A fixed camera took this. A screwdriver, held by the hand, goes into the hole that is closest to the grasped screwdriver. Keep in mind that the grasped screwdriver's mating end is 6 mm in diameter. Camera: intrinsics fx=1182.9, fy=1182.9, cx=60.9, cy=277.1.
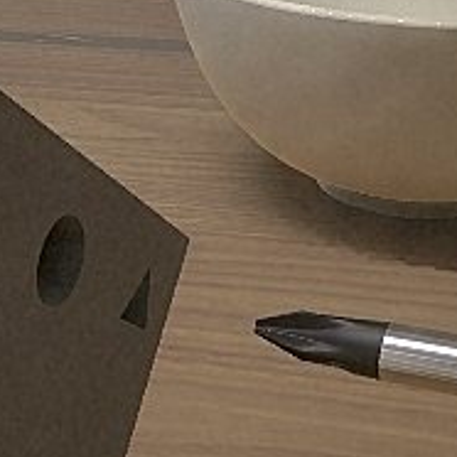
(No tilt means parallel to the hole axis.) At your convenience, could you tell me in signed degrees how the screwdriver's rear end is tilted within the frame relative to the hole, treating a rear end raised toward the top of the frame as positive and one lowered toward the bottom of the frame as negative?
+3.3°

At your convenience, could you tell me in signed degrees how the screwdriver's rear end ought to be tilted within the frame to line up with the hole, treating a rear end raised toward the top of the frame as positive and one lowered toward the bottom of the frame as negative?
-3.3°

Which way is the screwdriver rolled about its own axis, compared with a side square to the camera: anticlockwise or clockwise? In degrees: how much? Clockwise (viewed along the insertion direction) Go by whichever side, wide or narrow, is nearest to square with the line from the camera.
clockwise, 8.7°

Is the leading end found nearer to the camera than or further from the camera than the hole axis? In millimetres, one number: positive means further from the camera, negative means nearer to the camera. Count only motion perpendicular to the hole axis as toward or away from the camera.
1.3
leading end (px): [256, 327]
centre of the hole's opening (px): [61, 261]
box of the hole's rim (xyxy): [36, 214, 84, 307]
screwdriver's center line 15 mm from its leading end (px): [397, 353]
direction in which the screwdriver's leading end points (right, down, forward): [-0.86, -0.16, 0.48]
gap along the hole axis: 23.9 mm
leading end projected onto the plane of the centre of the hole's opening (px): [62, 278]
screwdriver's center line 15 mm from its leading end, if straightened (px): [396, 362]
